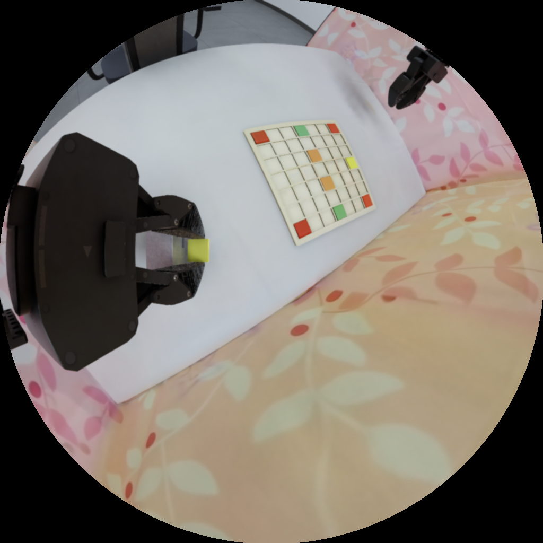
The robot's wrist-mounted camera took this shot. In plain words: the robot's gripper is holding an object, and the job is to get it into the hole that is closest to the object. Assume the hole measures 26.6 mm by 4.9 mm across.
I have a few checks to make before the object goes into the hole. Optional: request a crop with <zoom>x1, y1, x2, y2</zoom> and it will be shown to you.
<zoom>150, 190, 250, 290</zoom>
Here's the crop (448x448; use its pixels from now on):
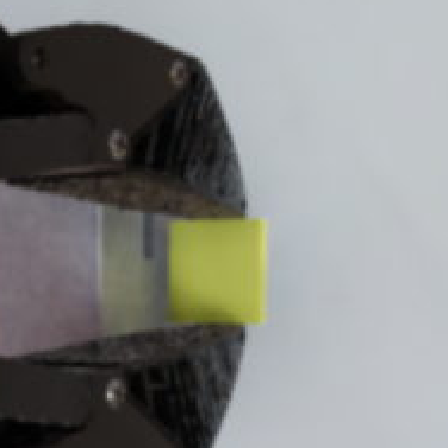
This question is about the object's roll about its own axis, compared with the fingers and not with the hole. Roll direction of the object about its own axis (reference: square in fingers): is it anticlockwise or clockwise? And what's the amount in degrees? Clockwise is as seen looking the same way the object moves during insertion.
Clockwise, 1°
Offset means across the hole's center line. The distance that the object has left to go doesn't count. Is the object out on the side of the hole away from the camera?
Yes
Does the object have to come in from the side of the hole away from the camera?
Yes
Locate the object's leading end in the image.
(172, 272)
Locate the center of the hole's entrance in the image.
(148, 205)
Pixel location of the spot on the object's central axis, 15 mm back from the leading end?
(225, 271)
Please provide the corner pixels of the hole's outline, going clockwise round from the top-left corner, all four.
(145, 150), (155, 153), (153, 259), (143, 259)
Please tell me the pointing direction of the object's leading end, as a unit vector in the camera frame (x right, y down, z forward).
[-1.00, -0.03, 0.08]
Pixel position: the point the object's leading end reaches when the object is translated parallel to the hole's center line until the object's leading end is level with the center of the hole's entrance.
(159, 272)
